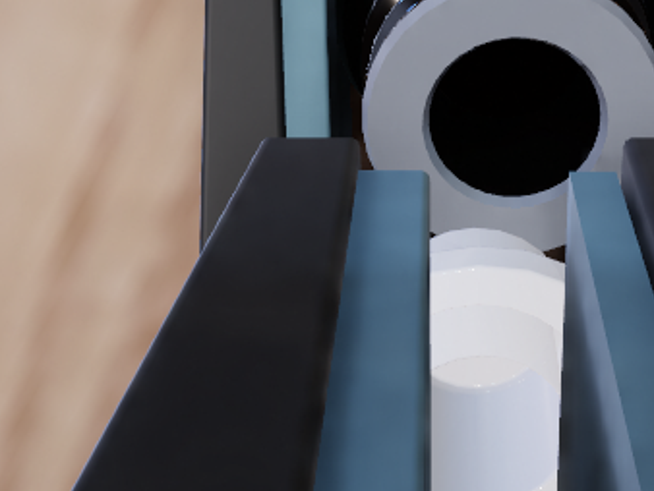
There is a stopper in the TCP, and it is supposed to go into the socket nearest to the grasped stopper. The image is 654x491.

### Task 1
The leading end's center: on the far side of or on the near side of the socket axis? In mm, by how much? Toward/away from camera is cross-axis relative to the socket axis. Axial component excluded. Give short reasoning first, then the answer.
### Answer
Leading end at (475, 312), socket at (515, 125)
Gap along the axis ≈ 17.6 mm
Pushed straight in, it lands at (466, 170)
Its miss has a component of 39.9 px to the far side
Scale that way ≈ 14.51 px/mm
Offset = 39.9 / 14.51 = 2.7 mm
Final answer: far side, 2.7 mm
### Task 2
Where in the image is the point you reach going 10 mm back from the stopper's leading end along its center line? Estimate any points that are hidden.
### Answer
(480, 407)
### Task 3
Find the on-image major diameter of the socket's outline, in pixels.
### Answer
176 px
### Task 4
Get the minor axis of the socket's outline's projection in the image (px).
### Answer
160 px
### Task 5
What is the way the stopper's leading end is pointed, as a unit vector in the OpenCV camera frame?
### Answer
[-0.01, -0.44, 0.90]
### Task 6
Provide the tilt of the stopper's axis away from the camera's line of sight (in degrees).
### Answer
27 degrees
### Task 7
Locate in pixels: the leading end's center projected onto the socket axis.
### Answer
(533, 261)
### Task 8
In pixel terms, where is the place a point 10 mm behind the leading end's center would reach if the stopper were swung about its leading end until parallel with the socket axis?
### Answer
(481, 420)
